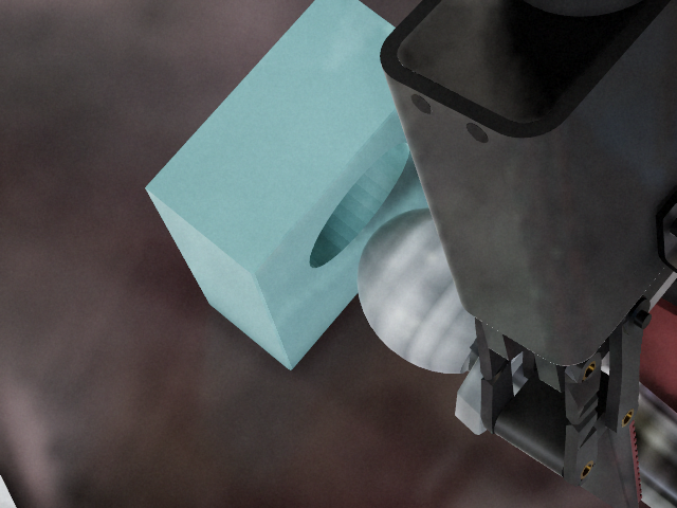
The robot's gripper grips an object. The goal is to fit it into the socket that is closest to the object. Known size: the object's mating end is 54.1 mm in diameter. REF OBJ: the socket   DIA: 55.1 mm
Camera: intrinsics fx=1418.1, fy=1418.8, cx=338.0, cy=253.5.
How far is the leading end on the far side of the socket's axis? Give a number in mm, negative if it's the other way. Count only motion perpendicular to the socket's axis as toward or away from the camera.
1
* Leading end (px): (374, 236)
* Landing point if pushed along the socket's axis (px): (351, 218)
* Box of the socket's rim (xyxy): [309, 143, 409, 268]
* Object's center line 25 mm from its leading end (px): (429, 279)
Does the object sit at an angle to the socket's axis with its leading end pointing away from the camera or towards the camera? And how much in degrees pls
2.1° away
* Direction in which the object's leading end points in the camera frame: [-0.76, -0.61, 0.25]
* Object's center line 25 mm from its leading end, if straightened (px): (429, 279)
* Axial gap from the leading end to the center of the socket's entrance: 10 mm
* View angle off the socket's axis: 77.1°
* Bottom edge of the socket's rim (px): (311, 267)
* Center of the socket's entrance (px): (360, 206)
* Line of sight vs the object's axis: 76.2°
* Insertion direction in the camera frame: [-0.77, -0.61, 0.21]
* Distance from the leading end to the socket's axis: 5 mm
